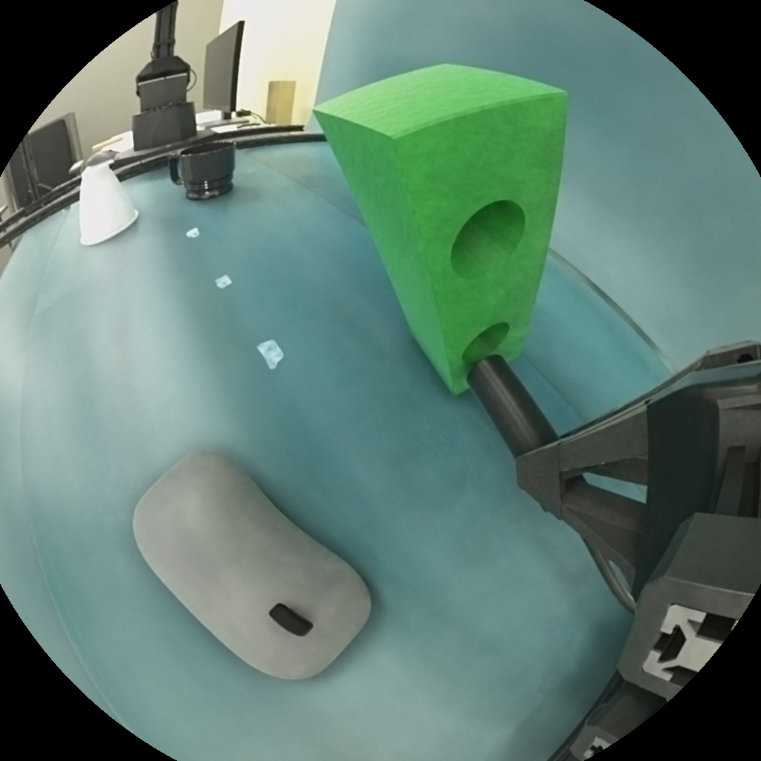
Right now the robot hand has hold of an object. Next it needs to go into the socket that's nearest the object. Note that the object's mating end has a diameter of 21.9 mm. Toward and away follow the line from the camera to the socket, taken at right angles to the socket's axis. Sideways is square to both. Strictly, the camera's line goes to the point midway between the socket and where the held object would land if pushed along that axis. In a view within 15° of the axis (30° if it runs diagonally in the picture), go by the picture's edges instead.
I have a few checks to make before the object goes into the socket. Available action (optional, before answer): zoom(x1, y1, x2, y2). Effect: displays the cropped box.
zoom(380, 310, 570, 500)
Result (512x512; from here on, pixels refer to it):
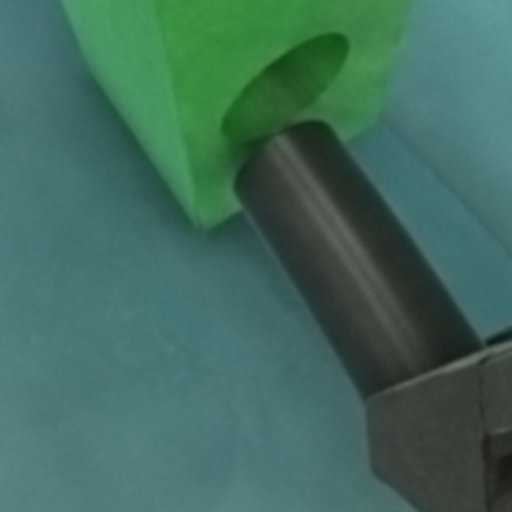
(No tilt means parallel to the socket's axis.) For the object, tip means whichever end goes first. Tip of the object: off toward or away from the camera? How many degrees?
Away, 8°
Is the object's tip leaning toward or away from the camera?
It's leaning away from the camera.
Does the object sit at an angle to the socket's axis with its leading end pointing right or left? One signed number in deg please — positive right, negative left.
0
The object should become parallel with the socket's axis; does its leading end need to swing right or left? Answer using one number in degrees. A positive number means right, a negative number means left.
0
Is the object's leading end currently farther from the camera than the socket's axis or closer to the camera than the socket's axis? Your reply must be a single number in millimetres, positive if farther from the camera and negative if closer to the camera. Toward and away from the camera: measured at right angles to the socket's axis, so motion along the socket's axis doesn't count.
10
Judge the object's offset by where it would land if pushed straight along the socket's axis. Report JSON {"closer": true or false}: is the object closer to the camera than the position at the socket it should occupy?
{"closer": false}
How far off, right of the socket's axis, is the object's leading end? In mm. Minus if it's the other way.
-8
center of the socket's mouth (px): (286, 90)
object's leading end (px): (281, 159)
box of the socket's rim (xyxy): [220, 32, 349, 142]
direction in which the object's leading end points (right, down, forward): [-0.36, -0.75, 0.55]
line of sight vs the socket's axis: 70 degrees
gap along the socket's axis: 6 mm
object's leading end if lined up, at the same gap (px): (307, 116)
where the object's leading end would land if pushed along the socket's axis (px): (262, 133)
